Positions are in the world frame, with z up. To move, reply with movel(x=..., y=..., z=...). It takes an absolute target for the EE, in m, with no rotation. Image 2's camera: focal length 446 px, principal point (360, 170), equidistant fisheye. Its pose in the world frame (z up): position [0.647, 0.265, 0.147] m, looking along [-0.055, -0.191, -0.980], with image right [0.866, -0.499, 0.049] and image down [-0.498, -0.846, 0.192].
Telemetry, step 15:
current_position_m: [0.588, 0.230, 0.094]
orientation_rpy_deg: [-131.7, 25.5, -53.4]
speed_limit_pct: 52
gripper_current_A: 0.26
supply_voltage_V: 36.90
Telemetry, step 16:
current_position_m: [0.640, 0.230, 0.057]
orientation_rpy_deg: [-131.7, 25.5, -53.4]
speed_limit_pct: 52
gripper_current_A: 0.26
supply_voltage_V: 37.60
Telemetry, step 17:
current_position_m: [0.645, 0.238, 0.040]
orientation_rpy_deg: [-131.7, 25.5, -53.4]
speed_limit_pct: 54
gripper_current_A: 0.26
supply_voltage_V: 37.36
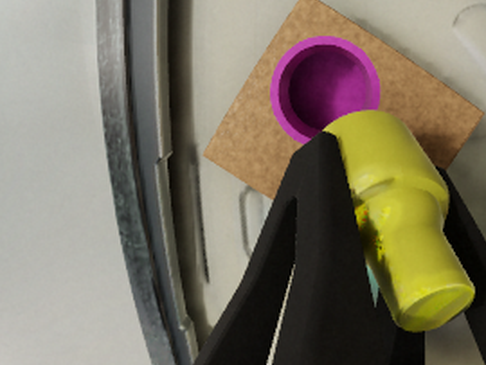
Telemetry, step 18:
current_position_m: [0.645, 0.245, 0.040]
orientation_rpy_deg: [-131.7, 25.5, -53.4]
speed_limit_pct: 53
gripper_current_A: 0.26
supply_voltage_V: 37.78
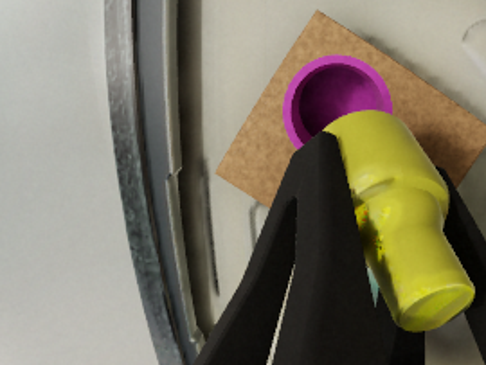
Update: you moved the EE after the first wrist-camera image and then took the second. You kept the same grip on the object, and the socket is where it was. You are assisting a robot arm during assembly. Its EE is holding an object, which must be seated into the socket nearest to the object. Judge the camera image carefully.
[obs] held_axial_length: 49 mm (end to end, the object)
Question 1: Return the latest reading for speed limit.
53%
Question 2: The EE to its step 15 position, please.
movel(x=0.588, y=0.230, z=0.094)
